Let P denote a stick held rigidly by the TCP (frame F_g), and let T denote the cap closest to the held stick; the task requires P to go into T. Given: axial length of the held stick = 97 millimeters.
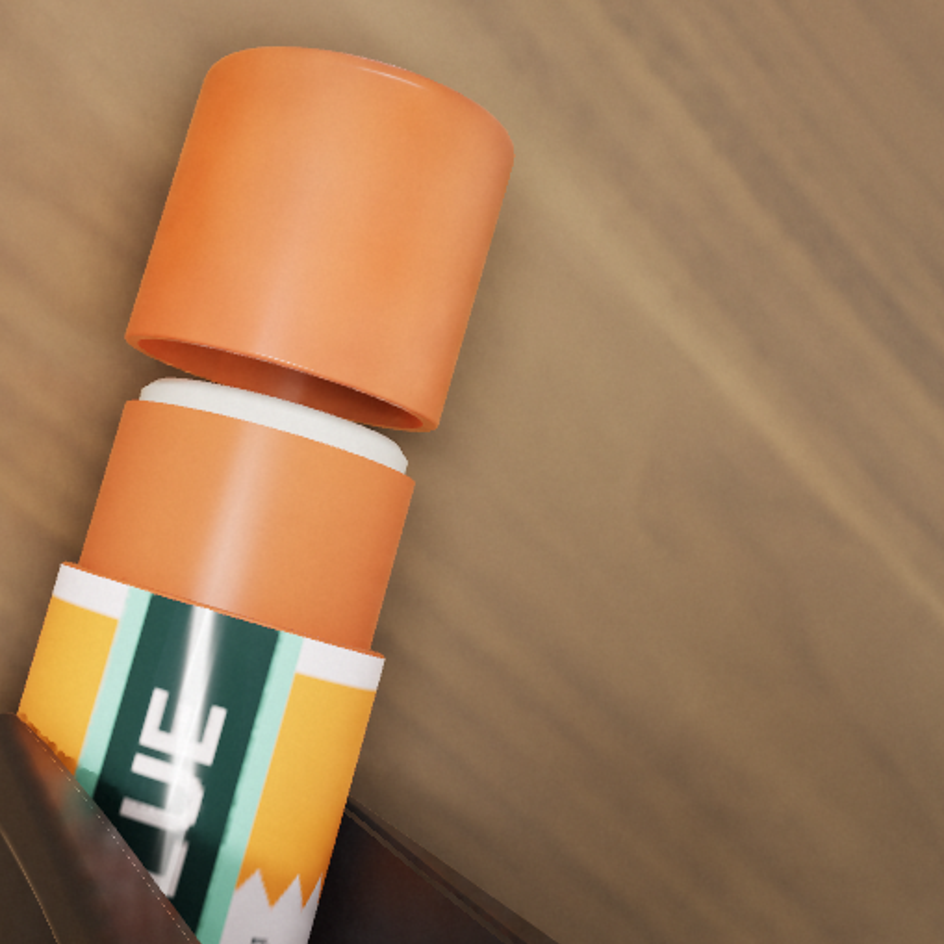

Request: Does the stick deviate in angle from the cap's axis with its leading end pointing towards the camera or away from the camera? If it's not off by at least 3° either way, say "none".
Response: none
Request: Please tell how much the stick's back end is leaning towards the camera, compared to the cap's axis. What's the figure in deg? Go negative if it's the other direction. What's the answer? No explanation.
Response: 2
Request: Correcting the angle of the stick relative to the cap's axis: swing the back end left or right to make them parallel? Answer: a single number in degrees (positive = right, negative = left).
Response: -1
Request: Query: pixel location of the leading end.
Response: (276, 415)
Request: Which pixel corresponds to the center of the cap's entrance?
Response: (278, 385)
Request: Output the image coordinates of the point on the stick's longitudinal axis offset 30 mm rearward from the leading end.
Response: (176, 767)
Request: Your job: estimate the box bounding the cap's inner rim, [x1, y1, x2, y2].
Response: [137, 339, 422, 428]
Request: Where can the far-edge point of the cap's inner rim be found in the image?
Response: (274, 400)
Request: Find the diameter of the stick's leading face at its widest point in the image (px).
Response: 274 px
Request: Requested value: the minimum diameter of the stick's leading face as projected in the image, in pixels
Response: 35 px
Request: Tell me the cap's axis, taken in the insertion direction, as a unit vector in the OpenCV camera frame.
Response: [0.29, -0.96, 0.05]
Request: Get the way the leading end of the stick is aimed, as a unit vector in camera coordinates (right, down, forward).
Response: [0.28, -0.96, 0.08]
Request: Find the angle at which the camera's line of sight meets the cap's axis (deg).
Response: 83°
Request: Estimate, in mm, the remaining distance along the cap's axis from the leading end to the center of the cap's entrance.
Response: 2.7 mm
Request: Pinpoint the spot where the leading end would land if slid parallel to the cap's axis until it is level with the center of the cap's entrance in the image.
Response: (285, 384)
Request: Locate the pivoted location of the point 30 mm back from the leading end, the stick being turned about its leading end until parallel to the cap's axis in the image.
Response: (172, 763)
